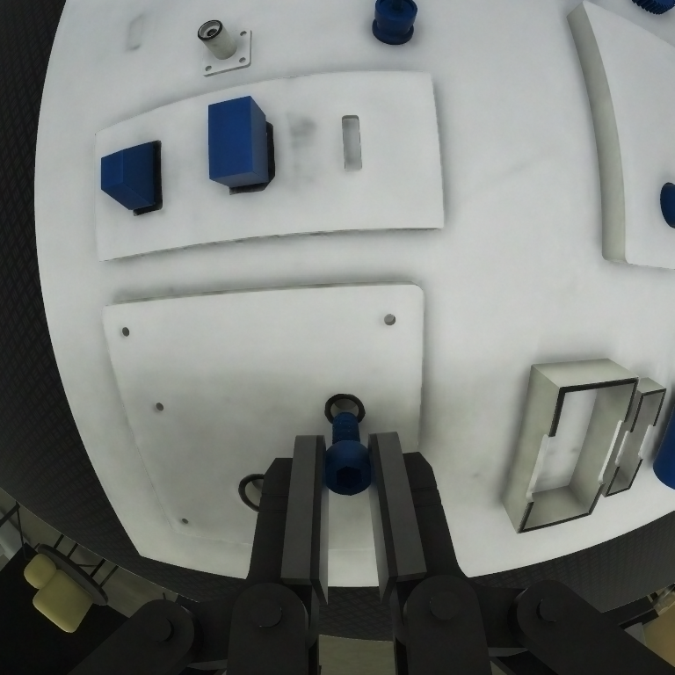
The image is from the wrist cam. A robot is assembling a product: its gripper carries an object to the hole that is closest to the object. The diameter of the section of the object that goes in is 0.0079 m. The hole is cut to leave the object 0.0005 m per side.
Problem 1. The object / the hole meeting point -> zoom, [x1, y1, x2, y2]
[260, 330, 400, 470]
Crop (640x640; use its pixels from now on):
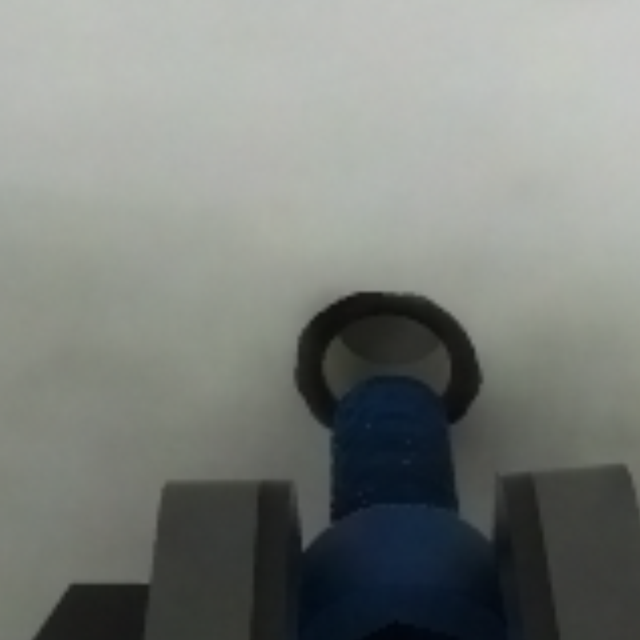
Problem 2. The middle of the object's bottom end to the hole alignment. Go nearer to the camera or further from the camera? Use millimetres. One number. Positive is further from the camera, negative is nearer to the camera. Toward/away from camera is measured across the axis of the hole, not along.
-2.7
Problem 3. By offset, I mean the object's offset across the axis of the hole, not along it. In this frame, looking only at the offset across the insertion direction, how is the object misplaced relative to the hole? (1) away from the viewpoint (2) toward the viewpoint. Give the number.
1
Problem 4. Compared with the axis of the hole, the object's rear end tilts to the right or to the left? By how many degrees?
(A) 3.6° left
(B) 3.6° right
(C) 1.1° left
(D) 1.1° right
B
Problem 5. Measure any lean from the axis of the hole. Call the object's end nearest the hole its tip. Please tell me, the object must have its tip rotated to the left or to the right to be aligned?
To the right.
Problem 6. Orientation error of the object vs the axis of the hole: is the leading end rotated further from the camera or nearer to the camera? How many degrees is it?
1.3° further
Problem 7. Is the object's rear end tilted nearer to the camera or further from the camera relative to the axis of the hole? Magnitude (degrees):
1.3° nearer
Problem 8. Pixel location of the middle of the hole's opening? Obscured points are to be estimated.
(386,371)
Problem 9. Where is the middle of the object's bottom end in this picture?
(389,421)
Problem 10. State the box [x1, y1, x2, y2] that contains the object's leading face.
[331, 370, 447, 469]
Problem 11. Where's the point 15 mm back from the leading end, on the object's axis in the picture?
(396,541)
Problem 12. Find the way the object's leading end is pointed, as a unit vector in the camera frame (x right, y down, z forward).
[-0.01, -0.26, 0.97]
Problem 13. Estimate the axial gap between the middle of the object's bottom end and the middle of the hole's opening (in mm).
2.2
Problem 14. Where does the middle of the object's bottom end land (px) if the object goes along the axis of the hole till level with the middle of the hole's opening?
(390,405)
